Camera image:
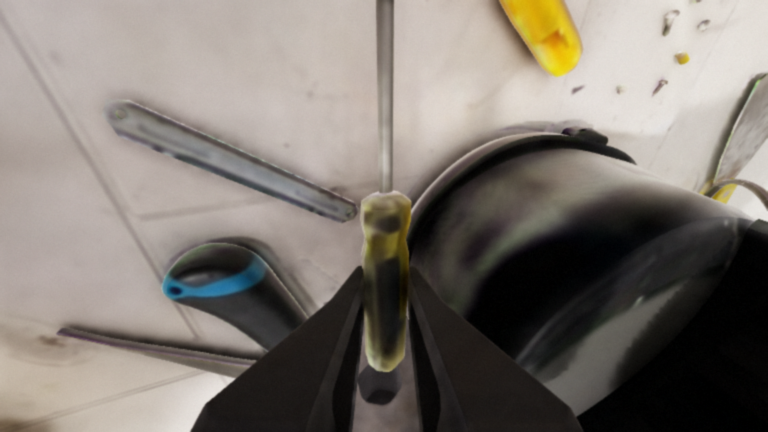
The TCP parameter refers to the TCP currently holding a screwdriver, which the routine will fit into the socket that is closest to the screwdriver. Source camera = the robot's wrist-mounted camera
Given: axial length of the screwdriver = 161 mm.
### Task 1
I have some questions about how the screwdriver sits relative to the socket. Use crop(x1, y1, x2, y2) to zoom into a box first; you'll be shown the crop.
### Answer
crop(250, 170, 490, 410)
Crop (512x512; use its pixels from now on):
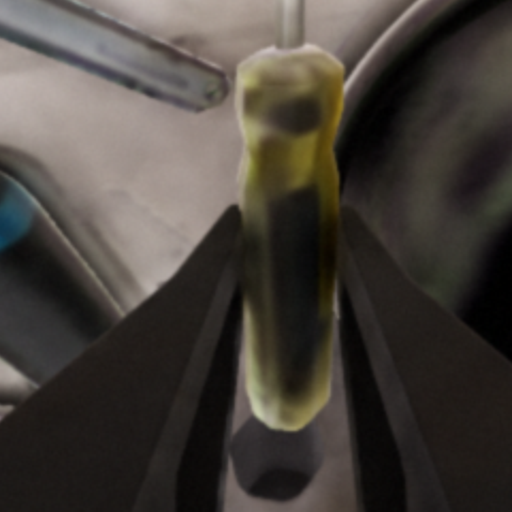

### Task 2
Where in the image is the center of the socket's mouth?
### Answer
(277, 448)

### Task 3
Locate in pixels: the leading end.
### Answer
(288, 407)

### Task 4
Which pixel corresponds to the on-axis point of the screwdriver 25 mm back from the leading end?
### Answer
(287, 328)

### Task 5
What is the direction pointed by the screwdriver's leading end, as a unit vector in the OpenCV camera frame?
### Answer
[0.00, 0.92, 0.38]

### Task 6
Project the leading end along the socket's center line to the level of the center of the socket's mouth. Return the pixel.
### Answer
(289, 437)

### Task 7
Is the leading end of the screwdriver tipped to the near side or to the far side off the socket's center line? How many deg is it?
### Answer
8 deg to the near side

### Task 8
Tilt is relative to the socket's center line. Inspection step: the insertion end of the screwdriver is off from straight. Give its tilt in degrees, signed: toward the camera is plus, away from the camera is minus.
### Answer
8°

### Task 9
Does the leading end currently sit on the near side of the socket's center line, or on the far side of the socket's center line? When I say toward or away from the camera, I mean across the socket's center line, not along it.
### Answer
far side

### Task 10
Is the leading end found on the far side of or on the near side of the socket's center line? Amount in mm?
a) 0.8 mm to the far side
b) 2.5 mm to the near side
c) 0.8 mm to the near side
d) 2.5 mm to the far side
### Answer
d

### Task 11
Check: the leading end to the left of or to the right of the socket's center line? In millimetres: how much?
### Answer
3.0 mm right

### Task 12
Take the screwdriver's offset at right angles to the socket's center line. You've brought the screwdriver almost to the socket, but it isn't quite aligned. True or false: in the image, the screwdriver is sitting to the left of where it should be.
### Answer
False

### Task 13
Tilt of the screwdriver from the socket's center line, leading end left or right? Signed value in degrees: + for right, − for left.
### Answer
-1
